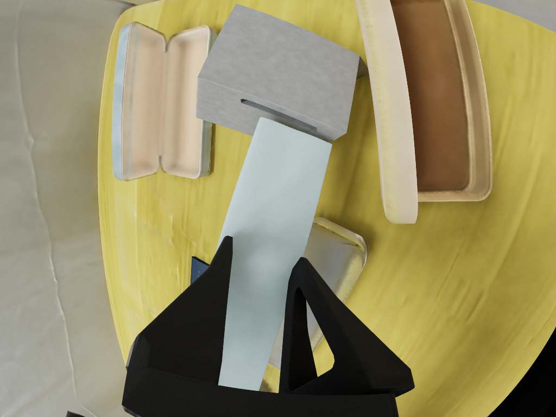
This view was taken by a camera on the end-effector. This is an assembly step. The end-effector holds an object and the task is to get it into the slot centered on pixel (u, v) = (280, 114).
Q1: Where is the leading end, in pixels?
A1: (298, 130)

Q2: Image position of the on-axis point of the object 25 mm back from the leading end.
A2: (285, 175)

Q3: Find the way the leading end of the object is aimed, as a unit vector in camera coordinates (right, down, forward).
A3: [0.27, -0.96, 0.08]

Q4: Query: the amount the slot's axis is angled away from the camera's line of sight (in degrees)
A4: 62

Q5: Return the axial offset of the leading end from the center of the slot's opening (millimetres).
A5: 5.2

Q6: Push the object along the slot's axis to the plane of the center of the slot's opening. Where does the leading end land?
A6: (300, 122)

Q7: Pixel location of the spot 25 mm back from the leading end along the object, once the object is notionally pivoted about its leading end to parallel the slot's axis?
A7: (286, 174)

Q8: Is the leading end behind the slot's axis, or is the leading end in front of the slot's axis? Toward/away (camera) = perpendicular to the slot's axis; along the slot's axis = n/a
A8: Behind

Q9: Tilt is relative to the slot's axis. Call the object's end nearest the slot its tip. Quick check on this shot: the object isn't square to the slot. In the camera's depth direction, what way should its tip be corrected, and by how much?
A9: Away from the camera, 4°

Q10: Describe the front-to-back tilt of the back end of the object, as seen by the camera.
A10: Leaning away from the camera
